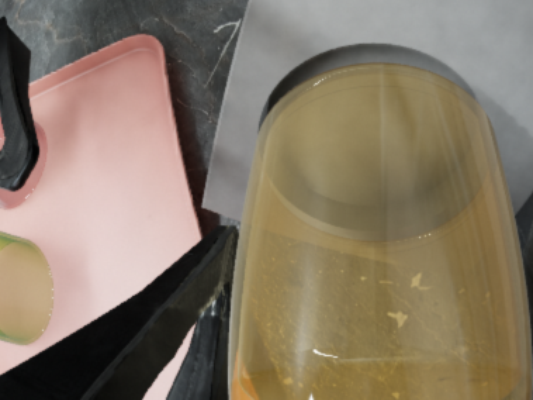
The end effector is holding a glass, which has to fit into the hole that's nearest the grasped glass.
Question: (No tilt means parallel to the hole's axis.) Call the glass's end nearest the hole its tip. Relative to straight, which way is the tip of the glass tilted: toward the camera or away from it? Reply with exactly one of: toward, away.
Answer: toward
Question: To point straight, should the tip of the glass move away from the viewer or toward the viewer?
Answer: away
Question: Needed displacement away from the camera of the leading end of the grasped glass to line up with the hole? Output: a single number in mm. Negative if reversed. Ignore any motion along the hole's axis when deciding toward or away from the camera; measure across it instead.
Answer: -0.2
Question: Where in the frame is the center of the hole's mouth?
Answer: (372, 152)
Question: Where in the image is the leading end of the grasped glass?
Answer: (376, 169)
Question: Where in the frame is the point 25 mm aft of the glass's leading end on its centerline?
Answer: (378, 224)
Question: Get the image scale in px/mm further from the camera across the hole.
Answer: 2.2
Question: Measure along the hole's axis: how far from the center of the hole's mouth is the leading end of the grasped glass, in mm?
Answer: 10.1 mm
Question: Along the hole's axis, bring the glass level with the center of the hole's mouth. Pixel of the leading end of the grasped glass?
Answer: (376, 152)
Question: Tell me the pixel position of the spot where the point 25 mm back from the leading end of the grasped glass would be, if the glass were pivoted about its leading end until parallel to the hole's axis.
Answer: (377, 221)
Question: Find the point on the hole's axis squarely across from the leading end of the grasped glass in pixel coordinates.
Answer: (372, 169)
